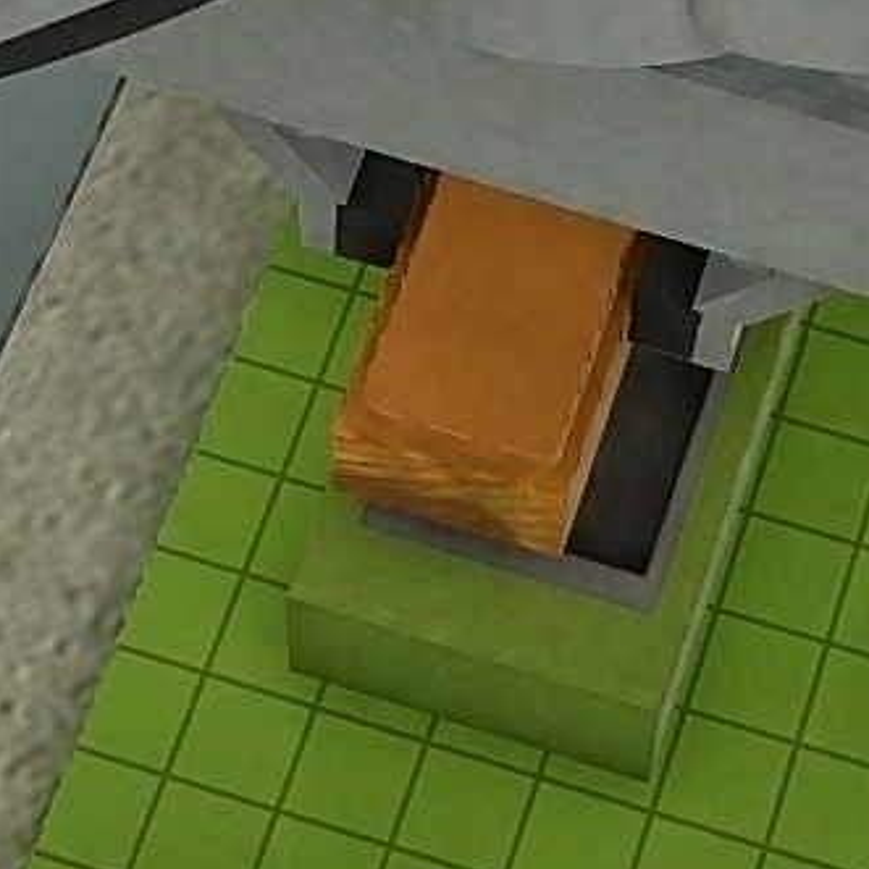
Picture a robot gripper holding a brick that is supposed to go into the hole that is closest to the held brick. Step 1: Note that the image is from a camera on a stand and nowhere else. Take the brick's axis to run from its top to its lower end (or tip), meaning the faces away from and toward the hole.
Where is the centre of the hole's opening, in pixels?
(592, 326)
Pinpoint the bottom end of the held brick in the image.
(517, 320)
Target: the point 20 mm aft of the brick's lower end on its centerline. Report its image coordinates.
(522, 252)
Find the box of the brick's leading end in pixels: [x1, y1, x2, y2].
[332, 94, 694, 559]
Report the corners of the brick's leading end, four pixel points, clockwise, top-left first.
(477, 94), (694, 156), (560, 559), (332, 490)
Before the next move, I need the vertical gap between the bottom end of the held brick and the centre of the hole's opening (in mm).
8 mm
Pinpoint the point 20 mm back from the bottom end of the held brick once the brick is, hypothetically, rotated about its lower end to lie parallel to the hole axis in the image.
(522, 248)
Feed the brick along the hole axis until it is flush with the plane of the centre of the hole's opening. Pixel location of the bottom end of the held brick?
(516, 346)
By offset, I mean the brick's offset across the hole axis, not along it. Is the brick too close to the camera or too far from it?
Too close
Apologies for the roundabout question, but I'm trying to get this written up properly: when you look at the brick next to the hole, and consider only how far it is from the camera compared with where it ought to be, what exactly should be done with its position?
Move it farther from the camera
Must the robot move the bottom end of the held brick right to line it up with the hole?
yes
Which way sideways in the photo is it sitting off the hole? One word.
left
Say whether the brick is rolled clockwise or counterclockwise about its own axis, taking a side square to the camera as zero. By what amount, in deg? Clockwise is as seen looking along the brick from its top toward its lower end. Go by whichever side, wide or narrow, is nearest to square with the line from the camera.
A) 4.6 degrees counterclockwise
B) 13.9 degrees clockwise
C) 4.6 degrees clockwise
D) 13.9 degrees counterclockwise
B
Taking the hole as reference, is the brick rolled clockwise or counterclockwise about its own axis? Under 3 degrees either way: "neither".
neither
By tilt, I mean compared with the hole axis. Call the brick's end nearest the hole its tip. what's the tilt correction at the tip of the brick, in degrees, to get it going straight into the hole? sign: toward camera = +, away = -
+2.0°
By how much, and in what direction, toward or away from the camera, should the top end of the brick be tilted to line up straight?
2.0° away from the camera
